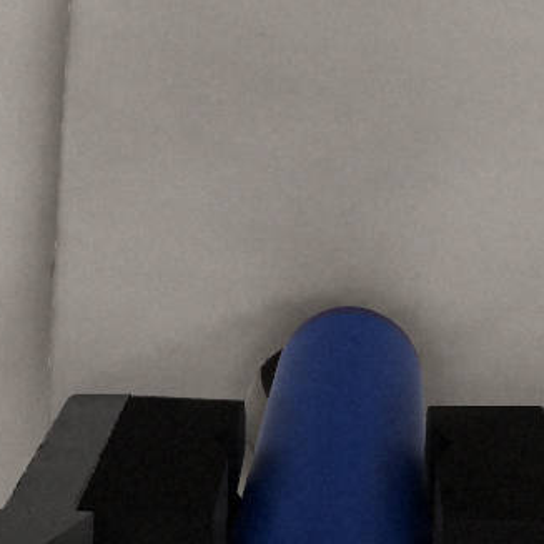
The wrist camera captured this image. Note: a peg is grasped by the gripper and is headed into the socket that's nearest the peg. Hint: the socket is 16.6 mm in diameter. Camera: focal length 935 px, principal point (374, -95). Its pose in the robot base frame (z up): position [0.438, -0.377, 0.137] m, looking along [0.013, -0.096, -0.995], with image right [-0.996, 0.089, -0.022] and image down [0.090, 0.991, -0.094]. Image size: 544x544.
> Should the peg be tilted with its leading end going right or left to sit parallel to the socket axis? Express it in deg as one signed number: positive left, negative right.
-1
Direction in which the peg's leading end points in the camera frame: [0.02, 0.03, 1.00]
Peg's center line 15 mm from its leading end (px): (342, 454)
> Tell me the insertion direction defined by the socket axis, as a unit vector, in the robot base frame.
[0.00, 0.00, -1.00]
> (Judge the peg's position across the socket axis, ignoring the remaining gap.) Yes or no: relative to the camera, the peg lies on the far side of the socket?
No
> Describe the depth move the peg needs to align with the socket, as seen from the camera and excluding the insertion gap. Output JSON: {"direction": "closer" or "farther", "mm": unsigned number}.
{"direction": "farther", "mm": 8.0}
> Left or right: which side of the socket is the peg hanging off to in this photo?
right
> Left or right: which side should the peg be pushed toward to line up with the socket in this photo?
left
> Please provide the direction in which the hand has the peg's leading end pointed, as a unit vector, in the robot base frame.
[0.00, -0.06, -1.00]
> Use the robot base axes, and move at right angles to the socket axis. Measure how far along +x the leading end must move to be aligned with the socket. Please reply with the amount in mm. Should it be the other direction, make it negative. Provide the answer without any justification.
5.1
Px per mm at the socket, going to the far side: 8.9
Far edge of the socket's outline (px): (303, 490)
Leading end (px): (349, 378)
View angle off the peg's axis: 25 degrees
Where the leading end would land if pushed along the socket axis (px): (352, 350)
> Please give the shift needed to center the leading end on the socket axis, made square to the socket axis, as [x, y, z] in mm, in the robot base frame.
[5.1, 6.9, 0.0]
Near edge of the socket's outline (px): (326, 341)
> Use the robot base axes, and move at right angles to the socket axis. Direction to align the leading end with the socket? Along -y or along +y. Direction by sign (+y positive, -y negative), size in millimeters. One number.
6.9
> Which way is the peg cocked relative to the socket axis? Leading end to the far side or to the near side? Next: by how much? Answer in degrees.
4 degrees to the near side
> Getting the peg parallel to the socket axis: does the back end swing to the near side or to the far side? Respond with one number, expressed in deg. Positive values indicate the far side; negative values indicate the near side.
-4
